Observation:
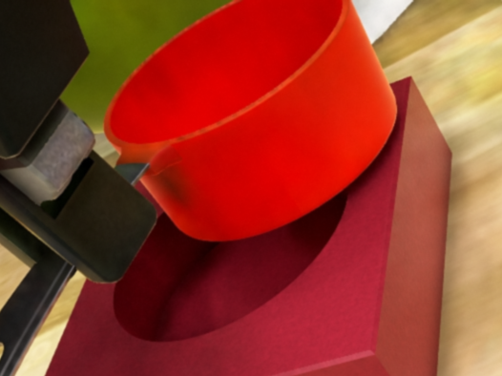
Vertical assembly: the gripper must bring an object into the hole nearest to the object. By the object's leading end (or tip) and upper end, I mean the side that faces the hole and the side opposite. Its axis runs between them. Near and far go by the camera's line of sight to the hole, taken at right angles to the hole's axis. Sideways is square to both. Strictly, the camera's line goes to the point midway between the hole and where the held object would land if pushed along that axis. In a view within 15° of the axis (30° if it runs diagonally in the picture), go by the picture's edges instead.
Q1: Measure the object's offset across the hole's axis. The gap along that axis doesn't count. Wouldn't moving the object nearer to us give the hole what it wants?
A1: Yes
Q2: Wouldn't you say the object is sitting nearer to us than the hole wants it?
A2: No
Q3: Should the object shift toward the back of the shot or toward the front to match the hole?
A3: Toward the front
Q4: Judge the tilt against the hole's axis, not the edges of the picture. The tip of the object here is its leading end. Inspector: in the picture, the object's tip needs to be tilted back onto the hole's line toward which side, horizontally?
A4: Right
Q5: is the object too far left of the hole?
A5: no
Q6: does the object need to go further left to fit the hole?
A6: yes
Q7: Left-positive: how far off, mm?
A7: -25.1 mm
